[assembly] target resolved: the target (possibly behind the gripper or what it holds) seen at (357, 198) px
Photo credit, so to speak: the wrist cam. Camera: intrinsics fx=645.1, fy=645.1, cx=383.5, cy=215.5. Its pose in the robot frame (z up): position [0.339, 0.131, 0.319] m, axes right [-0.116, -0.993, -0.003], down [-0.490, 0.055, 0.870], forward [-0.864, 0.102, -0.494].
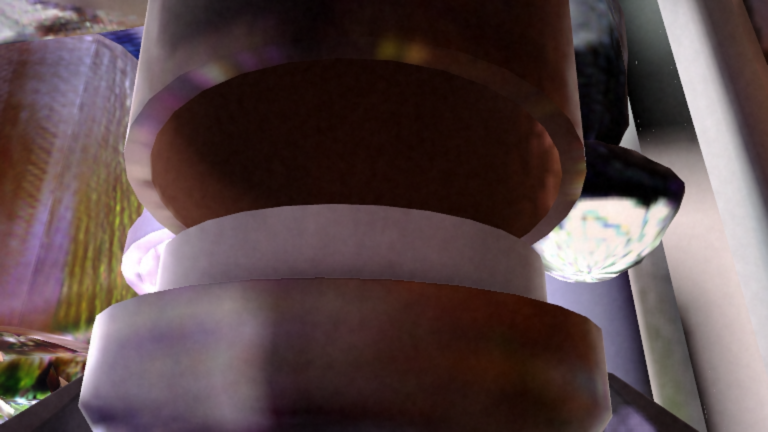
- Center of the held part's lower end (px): (354, 278)
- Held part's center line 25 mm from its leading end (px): (349, 425)
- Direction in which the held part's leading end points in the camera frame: [0.01, -0.92, 0.38]
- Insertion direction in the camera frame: [0.00, -0.87, 0.49]
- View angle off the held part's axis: 73 deg
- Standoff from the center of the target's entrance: 13 mm
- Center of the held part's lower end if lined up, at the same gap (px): (355, 265)
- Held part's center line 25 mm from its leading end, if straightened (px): (350, 422)
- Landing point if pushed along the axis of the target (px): (356, 213)

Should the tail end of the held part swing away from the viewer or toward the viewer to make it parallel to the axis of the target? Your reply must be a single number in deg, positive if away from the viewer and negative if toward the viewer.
-7

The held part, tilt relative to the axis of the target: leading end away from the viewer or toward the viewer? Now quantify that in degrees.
Toward, 7 deg

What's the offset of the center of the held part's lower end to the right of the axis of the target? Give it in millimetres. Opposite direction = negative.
0

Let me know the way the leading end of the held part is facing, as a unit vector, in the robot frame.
[0.12, -0.02, -0.99]

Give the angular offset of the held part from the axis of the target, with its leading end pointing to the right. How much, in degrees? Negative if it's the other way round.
0

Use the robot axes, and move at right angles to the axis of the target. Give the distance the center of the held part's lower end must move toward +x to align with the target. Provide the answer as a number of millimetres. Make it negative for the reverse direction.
5

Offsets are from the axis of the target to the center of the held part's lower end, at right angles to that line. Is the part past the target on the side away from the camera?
Yes

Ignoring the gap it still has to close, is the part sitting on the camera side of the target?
No

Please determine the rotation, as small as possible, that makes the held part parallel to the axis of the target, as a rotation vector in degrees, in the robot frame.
[1, 7, 0]
